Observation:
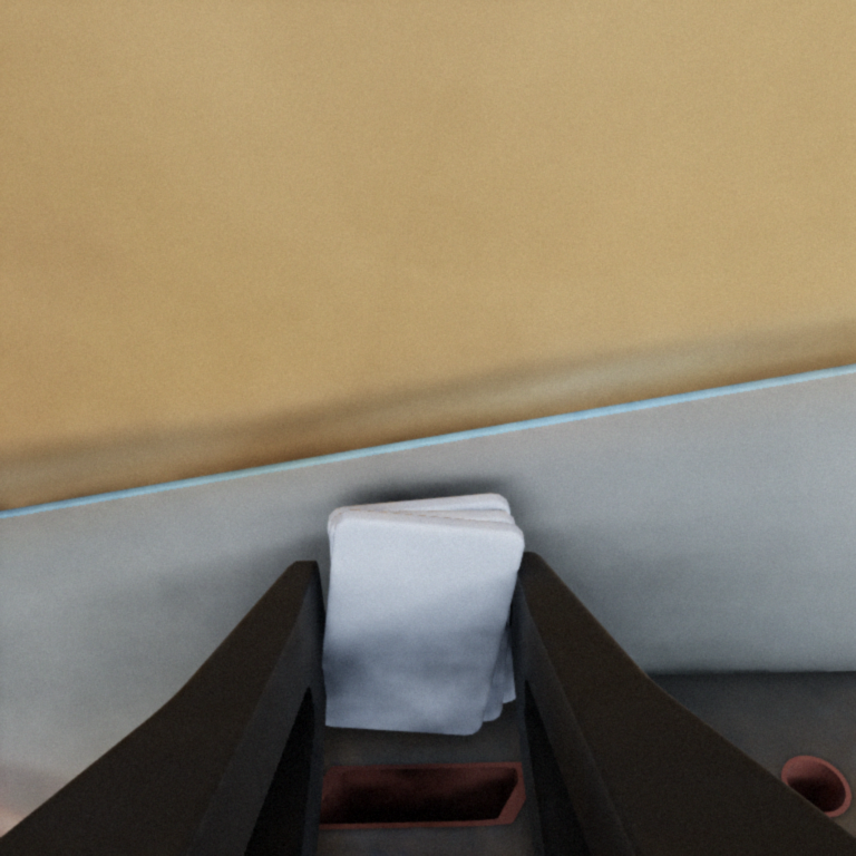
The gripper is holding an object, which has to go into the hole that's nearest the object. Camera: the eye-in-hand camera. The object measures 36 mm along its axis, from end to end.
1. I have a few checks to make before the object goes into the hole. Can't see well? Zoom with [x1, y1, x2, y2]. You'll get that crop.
[170, 336, 690, 856]
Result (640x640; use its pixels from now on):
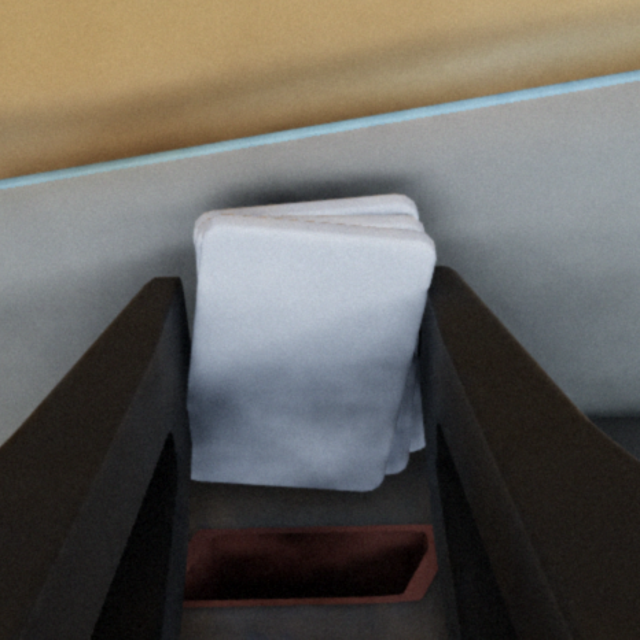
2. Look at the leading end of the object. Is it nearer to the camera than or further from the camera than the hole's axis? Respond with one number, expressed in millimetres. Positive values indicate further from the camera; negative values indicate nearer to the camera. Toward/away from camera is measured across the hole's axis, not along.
5.9
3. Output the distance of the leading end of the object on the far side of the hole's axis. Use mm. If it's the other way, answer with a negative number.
5.9
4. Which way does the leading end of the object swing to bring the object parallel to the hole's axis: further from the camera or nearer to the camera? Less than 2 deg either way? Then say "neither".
further
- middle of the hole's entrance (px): [305, 564]
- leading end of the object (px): [308, 473]
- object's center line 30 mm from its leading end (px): [311, 253]
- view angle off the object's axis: 40 deg
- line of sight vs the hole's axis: 29 deg
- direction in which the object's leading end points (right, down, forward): [-0.01, 0.85, 0.52]
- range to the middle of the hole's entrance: 12.4 cm
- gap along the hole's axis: 7.9 mm
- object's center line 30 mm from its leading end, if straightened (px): [309, 277]
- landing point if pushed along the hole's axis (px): [308, 515]
